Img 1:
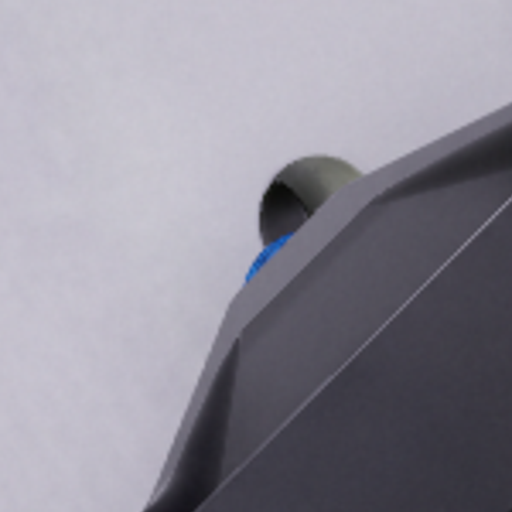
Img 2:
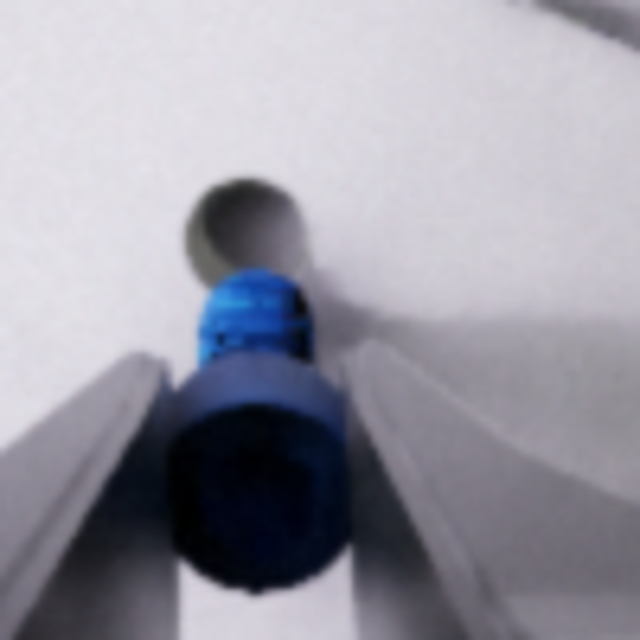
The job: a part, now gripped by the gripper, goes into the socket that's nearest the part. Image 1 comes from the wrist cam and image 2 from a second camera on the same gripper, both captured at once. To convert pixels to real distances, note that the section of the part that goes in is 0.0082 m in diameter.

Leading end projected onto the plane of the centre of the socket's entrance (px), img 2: (257,315)
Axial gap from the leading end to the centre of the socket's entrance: 1.9 mm
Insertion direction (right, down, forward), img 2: [0.12, -0.09, 0.99]
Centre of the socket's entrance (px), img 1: (322,221)
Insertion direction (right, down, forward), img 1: [-0.30, 0.14, 0.94]
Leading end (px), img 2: (256,319)
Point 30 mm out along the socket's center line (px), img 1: (508,185)

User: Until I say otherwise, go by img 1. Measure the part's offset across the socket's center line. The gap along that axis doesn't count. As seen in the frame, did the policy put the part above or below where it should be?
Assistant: Below

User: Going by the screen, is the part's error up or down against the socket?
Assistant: The error is down on the screen.

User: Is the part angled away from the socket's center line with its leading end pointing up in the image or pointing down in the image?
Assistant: Up

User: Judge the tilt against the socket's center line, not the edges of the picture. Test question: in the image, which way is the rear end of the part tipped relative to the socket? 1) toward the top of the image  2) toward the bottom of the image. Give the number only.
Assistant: 2
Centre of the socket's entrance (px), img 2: (247,241)
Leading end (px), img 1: (298,289)

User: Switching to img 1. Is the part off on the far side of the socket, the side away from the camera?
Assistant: No

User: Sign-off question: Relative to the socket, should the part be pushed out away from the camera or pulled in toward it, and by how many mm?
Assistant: Out away from the camera, 3.4 mm
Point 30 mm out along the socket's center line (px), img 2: (215,314)
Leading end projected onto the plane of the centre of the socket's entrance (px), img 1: (288,291)

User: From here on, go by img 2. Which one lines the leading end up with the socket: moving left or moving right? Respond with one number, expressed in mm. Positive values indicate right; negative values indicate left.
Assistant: -0.8

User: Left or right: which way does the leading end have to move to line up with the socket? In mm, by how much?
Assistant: 0.8 mm left

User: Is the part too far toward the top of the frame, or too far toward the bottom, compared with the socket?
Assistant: Too far toward the bottom

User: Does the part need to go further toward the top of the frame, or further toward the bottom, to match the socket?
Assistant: Further toward the top
